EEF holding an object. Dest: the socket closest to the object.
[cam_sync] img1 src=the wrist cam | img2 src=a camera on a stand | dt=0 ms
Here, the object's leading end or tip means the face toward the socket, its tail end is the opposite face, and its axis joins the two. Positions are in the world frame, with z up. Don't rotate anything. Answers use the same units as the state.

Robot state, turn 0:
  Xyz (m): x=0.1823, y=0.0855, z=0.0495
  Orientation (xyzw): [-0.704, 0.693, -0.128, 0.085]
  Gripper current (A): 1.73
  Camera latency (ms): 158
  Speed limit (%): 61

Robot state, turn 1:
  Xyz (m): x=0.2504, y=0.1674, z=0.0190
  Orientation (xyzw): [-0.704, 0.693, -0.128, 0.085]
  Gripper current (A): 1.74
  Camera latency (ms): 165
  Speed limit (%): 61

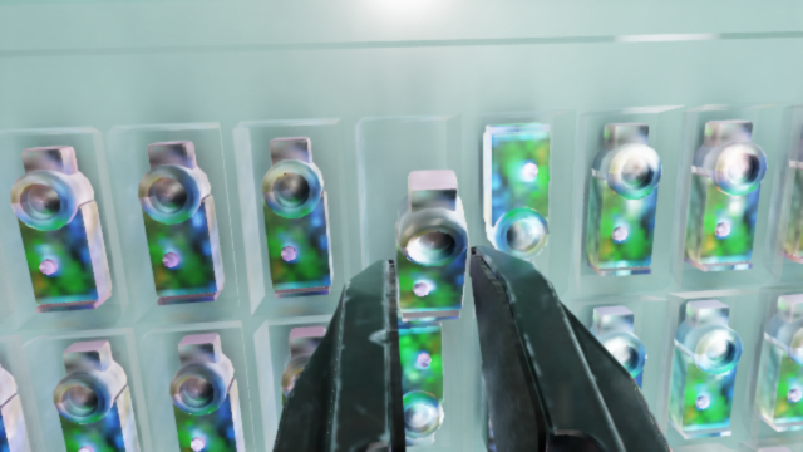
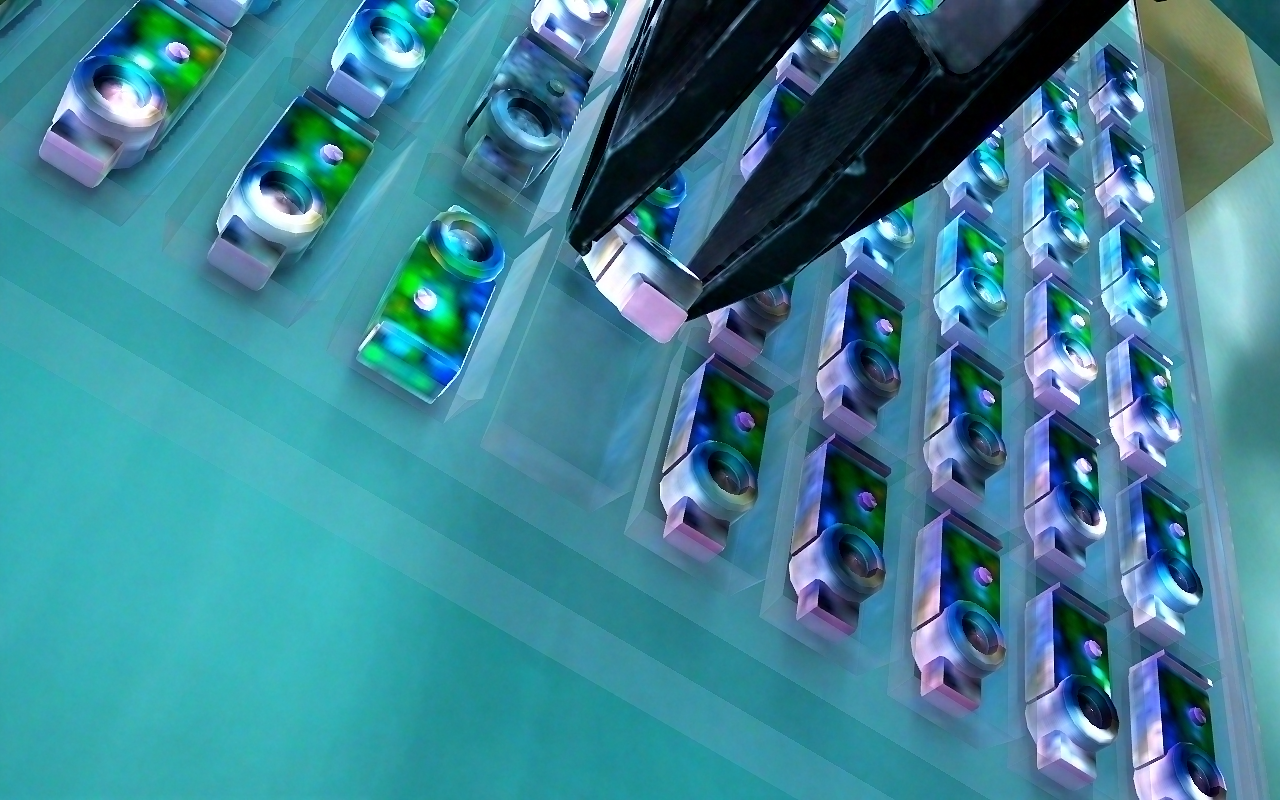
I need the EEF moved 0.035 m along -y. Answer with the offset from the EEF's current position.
x=0.0000, y=-0.0350, z=0.0000
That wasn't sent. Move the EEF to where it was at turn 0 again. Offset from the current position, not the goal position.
x=-0.0681, y=-0.0819, z=0.0305
